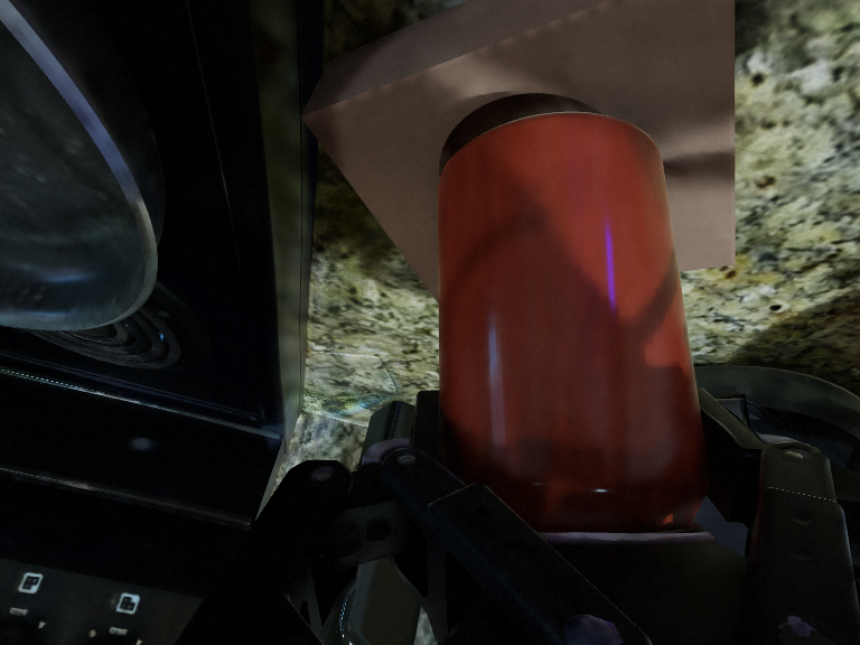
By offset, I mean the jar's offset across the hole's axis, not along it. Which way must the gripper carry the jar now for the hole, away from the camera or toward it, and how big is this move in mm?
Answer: Away from the camera, 23.1 mm.
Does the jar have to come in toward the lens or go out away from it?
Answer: out
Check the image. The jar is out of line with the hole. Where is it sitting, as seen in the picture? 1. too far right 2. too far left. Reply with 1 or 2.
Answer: 1
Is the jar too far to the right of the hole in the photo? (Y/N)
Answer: Y
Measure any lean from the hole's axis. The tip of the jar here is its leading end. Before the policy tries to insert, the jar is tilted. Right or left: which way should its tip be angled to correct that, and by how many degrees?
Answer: Right, 8 degrees
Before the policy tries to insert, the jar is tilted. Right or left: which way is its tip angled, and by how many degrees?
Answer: Left, 8 degrees
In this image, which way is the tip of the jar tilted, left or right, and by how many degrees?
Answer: Left, 8 degrees
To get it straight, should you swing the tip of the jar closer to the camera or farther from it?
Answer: farther
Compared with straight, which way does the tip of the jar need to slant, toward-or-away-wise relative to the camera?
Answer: Away from the camera
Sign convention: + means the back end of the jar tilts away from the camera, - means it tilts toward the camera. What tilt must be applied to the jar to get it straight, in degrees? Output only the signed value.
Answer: -18
